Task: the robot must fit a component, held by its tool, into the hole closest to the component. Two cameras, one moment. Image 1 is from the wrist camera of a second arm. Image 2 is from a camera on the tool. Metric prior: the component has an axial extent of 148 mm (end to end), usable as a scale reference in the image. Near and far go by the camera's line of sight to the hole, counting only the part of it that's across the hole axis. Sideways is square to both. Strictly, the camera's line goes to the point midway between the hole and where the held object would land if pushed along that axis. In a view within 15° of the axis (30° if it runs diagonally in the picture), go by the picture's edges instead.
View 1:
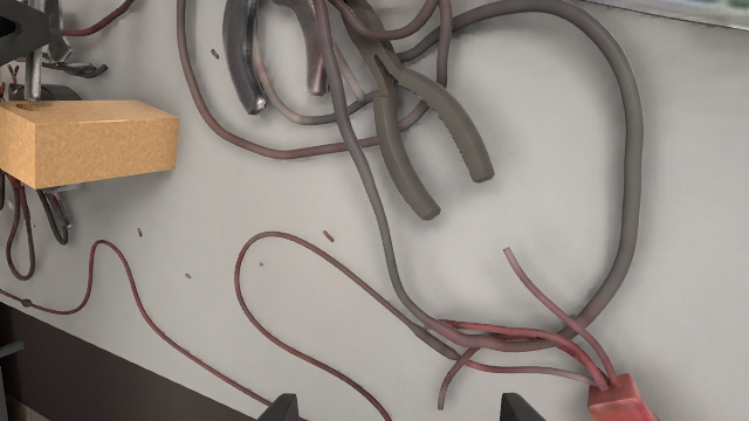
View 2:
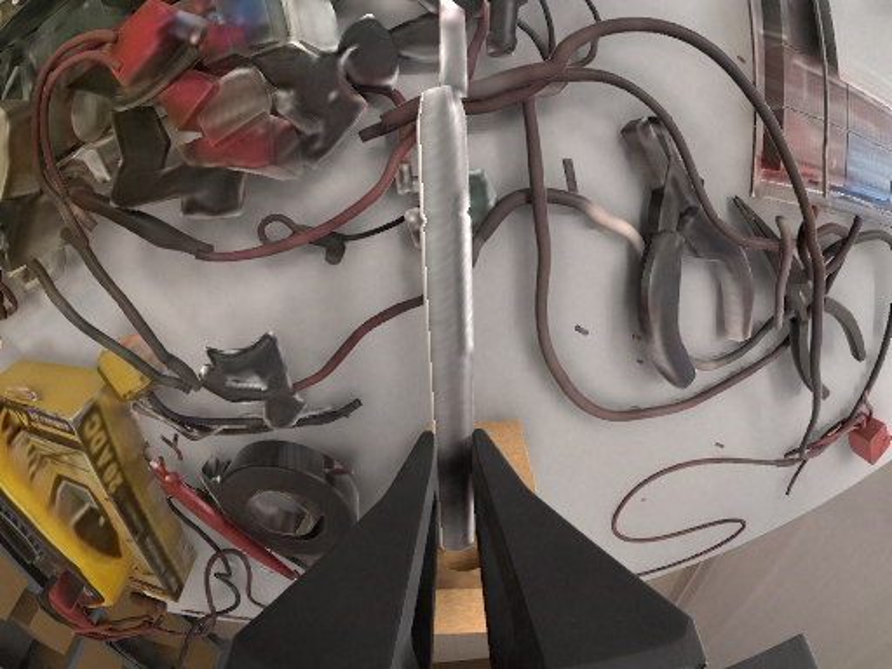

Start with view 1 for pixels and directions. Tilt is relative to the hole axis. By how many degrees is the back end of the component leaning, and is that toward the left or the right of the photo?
2.2°, toward the right.
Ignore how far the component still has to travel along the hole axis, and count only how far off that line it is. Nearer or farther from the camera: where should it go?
nearer
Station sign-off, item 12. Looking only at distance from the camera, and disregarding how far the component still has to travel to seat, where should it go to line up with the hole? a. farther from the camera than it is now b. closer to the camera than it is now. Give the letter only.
b
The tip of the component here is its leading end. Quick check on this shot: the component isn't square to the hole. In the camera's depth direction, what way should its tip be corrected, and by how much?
Away from the camera, 1.6°
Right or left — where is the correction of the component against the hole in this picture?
Left
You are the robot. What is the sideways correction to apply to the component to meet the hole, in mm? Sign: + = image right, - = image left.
-1.6 mm
